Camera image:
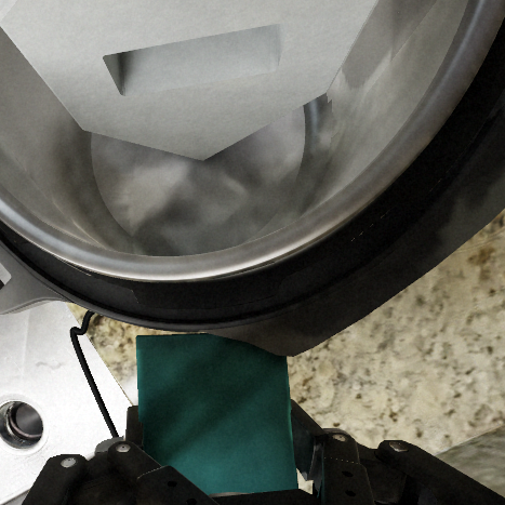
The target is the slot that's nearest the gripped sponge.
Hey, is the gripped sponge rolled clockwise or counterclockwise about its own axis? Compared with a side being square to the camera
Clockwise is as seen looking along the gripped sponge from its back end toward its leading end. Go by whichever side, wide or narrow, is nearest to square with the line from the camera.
clockwise
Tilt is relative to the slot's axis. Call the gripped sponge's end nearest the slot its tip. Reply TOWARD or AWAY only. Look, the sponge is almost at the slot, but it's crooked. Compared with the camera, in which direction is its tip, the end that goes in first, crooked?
AWAY
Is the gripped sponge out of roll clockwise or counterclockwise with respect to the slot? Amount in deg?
11° clockwise
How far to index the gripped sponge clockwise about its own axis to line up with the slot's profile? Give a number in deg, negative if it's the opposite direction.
-11
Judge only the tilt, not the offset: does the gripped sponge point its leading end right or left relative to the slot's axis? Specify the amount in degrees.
1° left
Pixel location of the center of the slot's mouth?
[194, 64]
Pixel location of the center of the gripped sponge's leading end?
[206, 336]
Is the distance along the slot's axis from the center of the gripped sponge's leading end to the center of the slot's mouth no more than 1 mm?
no
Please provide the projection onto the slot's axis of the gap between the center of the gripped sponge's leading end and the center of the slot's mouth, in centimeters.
11.3
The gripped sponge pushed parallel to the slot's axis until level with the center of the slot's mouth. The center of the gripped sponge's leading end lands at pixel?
[194, 64]
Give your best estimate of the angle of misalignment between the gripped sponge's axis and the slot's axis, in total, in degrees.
18
